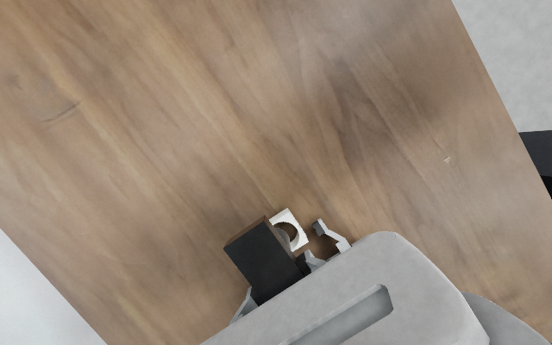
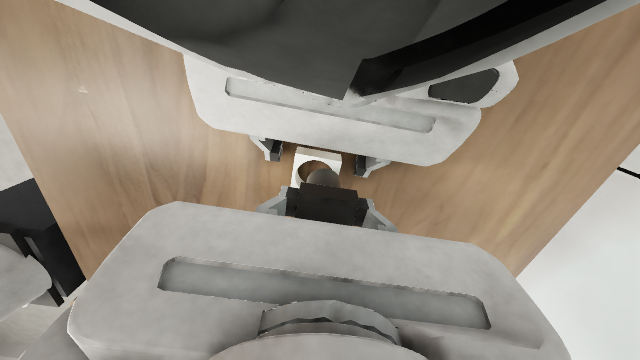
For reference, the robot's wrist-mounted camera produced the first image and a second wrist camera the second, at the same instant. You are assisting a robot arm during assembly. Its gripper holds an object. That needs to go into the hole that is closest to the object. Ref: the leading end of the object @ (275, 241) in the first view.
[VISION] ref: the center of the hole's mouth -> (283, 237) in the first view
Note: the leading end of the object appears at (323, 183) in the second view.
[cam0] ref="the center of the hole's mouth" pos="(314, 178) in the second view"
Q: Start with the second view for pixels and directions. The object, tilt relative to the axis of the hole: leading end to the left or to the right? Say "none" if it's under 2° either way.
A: none

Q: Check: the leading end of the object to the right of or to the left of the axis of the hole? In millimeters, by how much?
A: 10 mm right

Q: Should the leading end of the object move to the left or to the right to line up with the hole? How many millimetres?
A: 10 mm left

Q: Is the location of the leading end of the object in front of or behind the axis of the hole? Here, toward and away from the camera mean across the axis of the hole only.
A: Behind

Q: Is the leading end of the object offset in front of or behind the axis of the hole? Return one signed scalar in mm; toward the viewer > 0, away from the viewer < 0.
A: -4
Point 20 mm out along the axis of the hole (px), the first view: (284, 245)
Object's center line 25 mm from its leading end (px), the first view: (275, 251)
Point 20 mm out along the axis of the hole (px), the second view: (313, 188)
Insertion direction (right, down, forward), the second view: [0.03, -0.49, 0.87]
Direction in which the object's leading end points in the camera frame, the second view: [0.03, -0.50, 0.86]
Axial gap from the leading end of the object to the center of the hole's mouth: 3 mm
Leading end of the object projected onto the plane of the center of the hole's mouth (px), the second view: (323, 181)
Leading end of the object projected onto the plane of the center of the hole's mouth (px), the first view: (275, 239)
